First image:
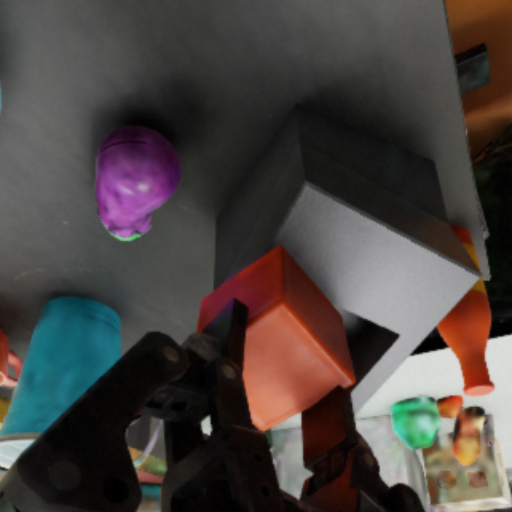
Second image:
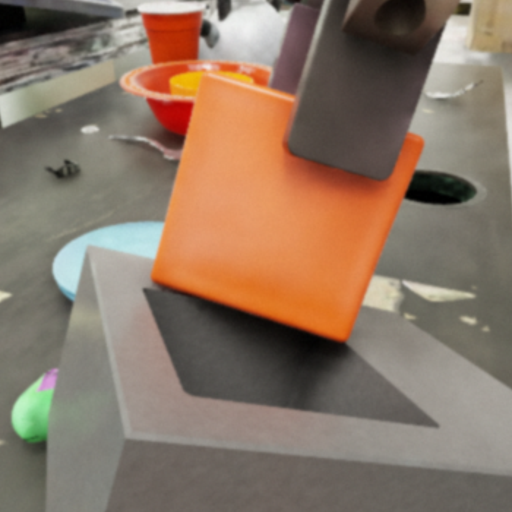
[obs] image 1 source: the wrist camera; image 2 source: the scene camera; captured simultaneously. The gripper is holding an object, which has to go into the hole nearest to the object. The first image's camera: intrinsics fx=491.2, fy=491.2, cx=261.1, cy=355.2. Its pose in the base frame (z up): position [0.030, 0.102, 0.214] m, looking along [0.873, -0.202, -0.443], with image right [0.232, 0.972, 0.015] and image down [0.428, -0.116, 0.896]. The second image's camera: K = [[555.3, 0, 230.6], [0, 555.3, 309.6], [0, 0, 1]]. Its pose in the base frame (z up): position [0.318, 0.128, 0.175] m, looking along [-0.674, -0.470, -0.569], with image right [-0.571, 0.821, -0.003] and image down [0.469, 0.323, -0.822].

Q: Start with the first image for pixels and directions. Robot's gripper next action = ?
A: Turn the object 24 degrees counterclockwise, as seen from its rear end. Shift the object 25.7 mm right and 28.4 mm farther from the camera. Then slide it straight in.
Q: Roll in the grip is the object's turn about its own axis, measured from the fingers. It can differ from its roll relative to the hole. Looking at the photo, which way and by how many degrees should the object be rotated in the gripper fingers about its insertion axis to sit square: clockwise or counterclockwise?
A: counterclockwise, 12°
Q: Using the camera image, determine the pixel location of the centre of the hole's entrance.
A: (331, 351)
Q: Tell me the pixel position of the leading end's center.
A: (271, 308)
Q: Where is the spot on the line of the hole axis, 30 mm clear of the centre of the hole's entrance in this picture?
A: (338, 394)
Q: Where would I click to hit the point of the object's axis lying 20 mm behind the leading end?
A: (271, 334)
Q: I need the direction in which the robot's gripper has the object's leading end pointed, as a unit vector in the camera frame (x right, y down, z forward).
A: [0.02, -0.63, 0.78]
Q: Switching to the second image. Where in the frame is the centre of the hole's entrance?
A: (273, 349)
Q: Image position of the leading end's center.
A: (254, 291)
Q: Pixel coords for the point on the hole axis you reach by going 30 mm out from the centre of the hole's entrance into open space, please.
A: (325, 198)
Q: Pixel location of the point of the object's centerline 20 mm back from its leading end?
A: (278, 217)
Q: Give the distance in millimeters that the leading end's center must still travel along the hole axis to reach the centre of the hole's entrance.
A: 0.7 mm
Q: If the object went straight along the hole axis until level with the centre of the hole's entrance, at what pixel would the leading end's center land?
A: (253, 294)
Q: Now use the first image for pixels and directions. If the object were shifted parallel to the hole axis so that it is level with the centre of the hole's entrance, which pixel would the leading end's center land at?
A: (271, 307)
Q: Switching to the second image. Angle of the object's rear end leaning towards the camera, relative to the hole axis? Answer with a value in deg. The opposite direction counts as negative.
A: -1
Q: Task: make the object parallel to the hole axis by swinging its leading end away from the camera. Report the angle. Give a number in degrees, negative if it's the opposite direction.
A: 1
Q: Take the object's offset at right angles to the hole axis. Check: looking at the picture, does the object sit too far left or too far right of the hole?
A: Too far left
